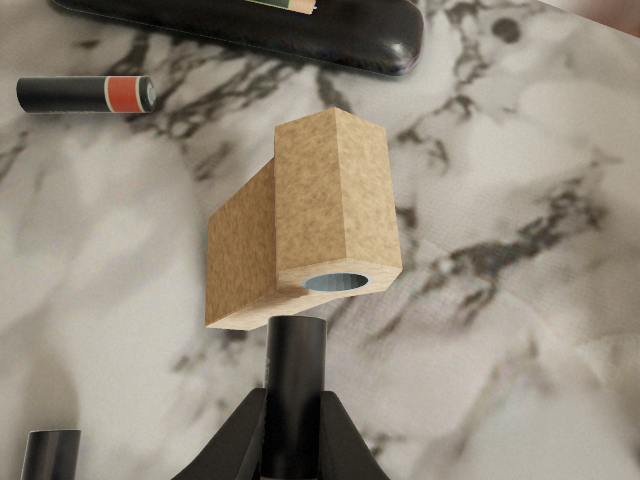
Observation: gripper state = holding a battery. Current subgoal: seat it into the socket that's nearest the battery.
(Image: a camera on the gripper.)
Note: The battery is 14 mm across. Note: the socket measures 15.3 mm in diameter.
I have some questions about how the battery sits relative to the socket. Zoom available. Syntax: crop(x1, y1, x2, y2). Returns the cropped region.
crop(140, 160, 460, 480)
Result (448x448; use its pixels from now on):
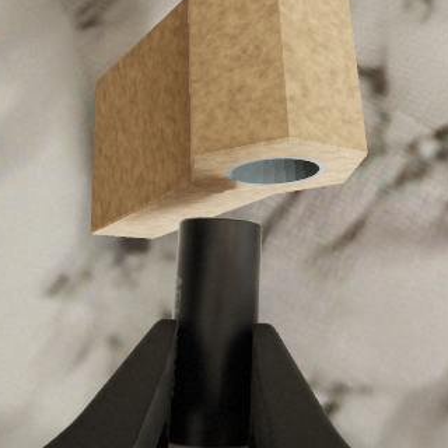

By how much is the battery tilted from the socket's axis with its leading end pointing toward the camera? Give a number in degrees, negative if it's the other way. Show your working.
If it were straight, the battery would be seen about 78° from end-on
It's seen about 83° from end-on
Its tail end leans 83 - 78 = 5° away from the camera, so its leading end points toward the camera
=> 5

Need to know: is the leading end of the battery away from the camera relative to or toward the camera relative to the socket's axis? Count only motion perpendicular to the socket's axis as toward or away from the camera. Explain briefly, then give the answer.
Leading end at (220, 222), socket at (274, 172)
Gap along the axis ≈ 7.8 mm
Pushed straight in, it lands at (219, 177)
Its miss has a component of 2.5 px away from the camera
Scale that way ≈ 1.61 px/mm
Offset = 2.5 / 1.61 = 1.6 mm
=> away
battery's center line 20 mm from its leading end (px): (214, 347)
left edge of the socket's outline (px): (230, 174)
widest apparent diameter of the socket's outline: 90 px
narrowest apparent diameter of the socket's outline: 25 px
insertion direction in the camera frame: [-0.05, -0.93, 0.37]
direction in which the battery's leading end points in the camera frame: [0.04, -0.96, 0.28]
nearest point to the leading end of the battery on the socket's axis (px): (278, 216)
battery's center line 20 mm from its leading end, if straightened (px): (225, 347)
